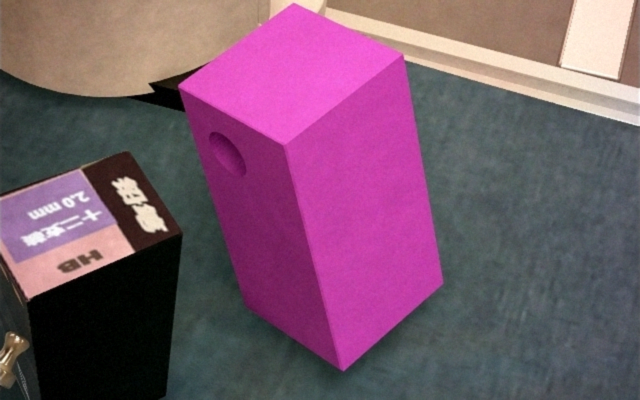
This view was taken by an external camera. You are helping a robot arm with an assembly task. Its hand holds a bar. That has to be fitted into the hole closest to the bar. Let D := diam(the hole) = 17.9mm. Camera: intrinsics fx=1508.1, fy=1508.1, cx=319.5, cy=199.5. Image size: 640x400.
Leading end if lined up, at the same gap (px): (10, 318)
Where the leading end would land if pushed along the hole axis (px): (235, 171)
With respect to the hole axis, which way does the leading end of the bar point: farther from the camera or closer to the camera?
Closer
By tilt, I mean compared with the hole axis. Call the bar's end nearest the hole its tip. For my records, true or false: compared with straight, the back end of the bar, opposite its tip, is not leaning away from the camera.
False
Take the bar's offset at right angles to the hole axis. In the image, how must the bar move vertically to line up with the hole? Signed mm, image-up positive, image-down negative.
+6 mm
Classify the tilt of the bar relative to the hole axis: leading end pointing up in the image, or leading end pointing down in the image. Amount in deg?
Up, 20 deg
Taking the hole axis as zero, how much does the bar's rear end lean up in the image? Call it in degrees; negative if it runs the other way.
-20
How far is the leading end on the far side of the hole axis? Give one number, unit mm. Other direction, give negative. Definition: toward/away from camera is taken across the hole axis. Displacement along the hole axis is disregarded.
3
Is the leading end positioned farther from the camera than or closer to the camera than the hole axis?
Farther
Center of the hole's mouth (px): (227, 154)
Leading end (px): (21, 335)
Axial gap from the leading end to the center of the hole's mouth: 91 mm
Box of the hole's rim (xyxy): [209, 131, 246, 176]
